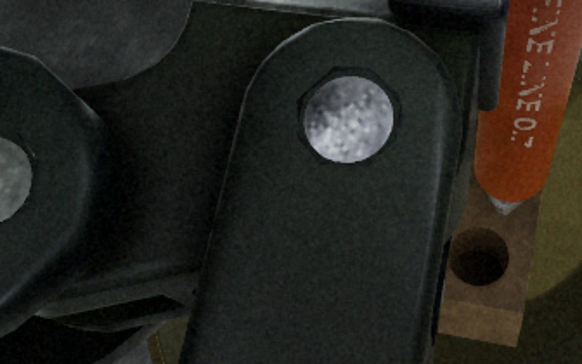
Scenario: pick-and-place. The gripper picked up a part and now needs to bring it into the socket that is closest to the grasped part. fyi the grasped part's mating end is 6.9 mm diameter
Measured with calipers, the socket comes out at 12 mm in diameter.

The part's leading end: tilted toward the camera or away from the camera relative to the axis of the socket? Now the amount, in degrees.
away, 5°
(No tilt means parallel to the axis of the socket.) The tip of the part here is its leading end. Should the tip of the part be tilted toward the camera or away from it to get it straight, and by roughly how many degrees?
Toward the camera, 5°
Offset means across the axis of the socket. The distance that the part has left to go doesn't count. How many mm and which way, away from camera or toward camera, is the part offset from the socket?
2.2 mm toward the camera.
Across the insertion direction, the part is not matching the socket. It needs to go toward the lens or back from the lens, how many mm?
Back from the lens, 2.2 mm.
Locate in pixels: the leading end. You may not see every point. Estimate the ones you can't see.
(503, 212)
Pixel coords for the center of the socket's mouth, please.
(478, 256)
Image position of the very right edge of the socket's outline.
(508, 260)
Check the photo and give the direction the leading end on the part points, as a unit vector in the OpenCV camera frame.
[-0.04, 0.51, 0.86]
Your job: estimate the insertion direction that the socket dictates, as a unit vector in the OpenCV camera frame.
[-0.05, 0.58, 0.81]
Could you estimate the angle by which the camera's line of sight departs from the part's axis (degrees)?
19°
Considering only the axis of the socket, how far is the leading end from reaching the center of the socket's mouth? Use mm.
27.1 mm
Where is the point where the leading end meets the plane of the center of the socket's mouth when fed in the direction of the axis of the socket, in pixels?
(494, 269)
